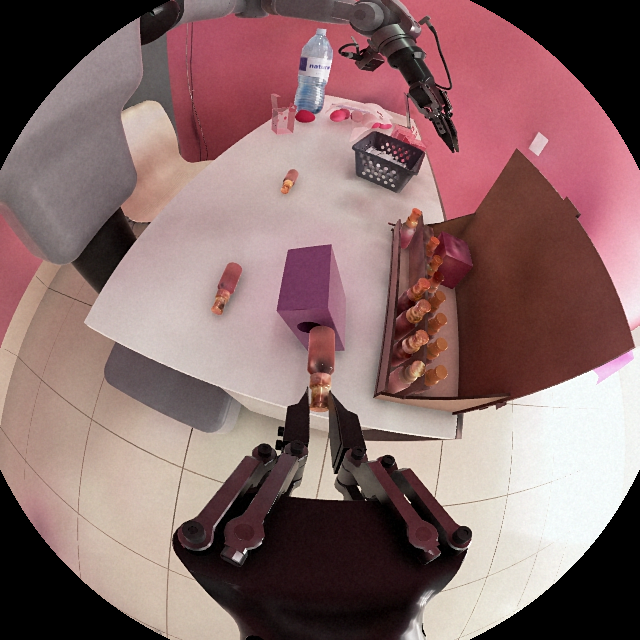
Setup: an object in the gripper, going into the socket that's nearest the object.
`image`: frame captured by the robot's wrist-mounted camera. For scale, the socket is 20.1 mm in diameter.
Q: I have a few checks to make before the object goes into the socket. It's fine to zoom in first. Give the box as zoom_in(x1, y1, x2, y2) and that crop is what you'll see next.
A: zoom_in(250, 260, 410, 420)
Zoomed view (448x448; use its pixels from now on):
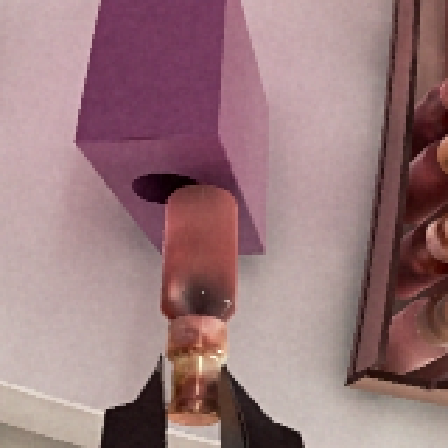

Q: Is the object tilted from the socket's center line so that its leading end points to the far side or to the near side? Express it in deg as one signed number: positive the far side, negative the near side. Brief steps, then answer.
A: If it were straight, the object would be seen about 65° from end-on
It's seen about 58° from end-on
Its tail end leans 65 - 58 = 7° to the near side, so its leading end points to the far side
Answer: 7

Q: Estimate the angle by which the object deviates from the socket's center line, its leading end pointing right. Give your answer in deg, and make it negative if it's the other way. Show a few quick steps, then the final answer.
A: Leading end at (202, 200)
50 mm back along its center line: (195, 383)
If it were straight, that would be at (189, 389)
The difference has a component of 4.5 px right
At about 4.25 px/mm, that's 4.5 / 4.25 = 1.1 mm
Its tail end leans asin(1.1 / 50) = 1° that way, so its leading end points left
Answer: -1

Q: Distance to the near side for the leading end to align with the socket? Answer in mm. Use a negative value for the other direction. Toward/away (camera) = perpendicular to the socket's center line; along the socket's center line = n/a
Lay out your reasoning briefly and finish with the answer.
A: Leading end at (202, 200), socket at (168, 189)
Gap along the axis ≈ 3.6 mm
Pushed straight in, it lands at (203, 188)
Its miss has a component of 4.0 px to the near side
Scale that way ≈ 1.6 px/mm
Offset = 4.0 / 1.6 = 2.5 mm
Answer: -2.5

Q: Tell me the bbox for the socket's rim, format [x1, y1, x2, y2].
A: [131, 172, 204, 205]

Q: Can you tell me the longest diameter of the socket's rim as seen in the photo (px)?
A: 73

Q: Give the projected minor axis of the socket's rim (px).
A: 32

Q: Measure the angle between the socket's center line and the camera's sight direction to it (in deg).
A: 65

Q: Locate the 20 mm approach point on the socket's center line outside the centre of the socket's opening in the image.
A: (161, 259)

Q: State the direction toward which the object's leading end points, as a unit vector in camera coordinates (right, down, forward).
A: [0.04, -0.82, 0.57]
